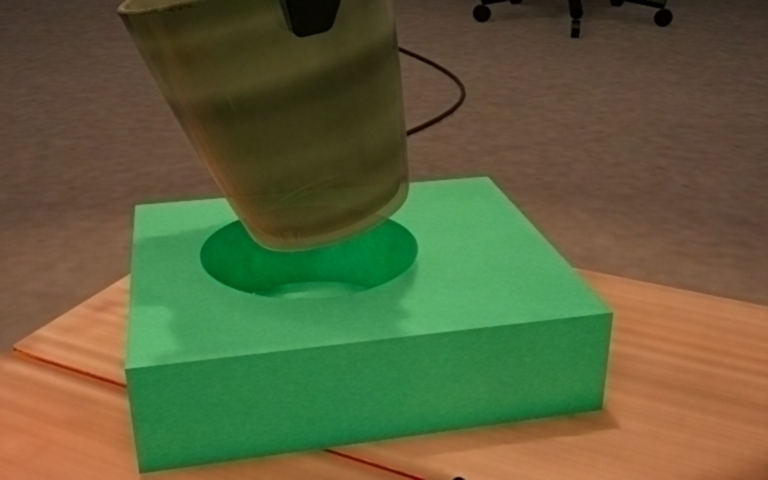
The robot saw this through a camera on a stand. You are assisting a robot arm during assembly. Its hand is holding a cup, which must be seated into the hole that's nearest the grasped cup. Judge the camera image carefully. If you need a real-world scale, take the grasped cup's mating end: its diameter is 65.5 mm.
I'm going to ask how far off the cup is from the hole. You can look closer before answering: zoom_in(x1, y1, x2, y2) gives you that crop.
zoom_in(90, 0, 540, 450)
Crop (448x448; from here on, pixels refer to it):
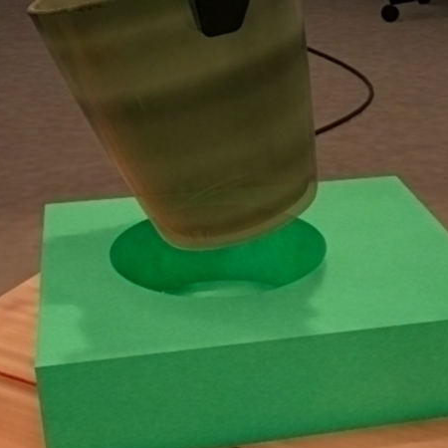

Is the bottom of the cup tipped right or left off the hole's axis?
Right

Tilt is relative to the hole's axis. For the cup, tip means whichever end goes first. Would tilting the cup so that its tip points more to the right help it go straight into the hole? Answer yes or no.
no

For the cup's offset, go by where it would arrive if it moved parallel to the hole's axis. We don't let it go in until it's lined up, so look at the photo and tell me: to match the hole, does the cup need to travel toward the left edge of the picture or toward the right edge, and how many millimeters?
Toward the left edge, 7.4 mm

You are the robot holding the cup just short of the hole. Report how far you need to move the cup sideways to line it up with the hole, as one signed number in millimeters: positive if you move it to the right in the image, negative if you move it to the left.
-7.4 mm

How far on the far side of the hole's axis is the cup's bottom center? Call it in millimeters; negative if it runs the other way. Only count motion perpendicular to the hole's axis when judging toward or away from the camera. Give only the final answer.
8.2
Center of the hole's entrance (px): [218, 246]
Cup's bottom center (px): [240, 212]
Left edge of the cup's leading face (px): [163, 235]
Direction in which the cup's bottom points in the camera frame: [0.27, 0.87, 0.41]
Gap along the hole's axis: 8.1 mm
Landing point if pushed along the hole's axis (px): [241, 235]
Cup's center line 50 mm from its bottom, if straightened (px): [236, 62]
